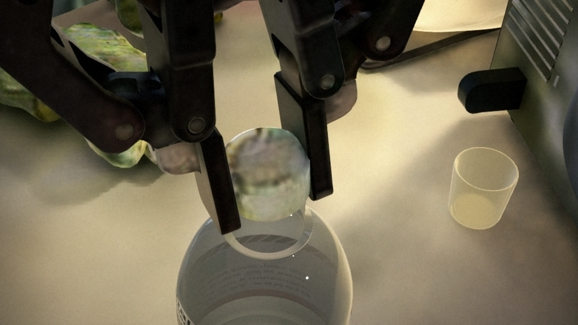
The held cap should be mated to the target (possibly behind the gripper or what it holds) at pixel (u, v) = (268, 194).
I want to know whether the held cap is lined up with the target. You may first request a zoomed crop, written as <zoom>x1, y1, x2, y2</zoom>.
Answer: <zoom>190, 110, 360, 280</zoom>
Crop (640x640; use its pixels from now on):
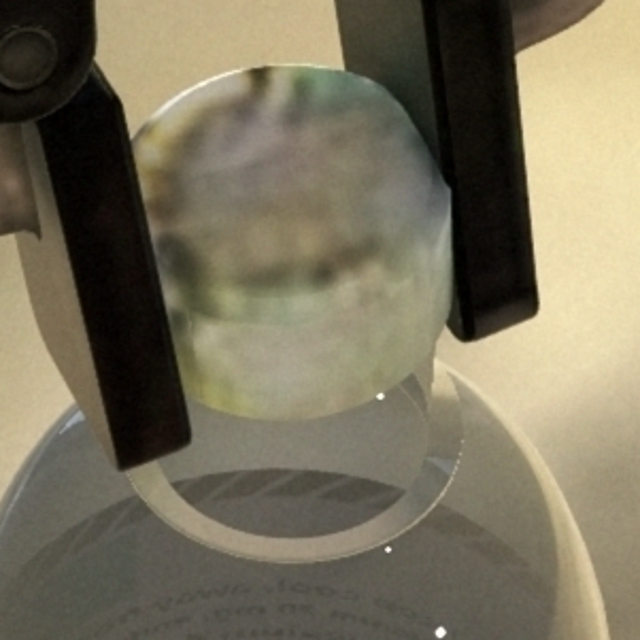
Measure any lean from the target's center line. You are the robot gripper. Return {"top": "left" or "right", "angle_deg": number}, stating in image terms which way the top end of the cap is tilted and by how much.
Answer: {"top": "left", "angle_deg": 4}
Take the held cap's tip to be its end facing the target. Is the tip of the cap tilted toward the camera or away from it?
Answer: away
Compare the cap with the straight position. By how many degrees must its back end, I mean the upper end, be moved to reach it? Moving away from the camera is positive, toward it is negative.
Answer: +6°
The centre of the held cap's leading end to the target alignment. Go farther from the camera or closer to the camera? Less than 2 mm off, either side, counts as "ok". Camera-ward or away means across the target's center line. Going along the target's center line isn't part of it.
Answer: ok
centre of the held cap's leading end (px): [290, 287]
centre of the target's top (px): [294, 316]
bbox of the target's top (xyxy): [151, 216, 437, 423]
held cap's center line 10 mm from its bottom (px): [282, 210]
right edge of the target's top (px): [439, 321]
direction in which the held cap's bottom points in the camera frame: [0.04, 0.64, 0.77]
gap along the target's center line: 4 mm
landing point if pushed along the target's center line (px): [289, 318]
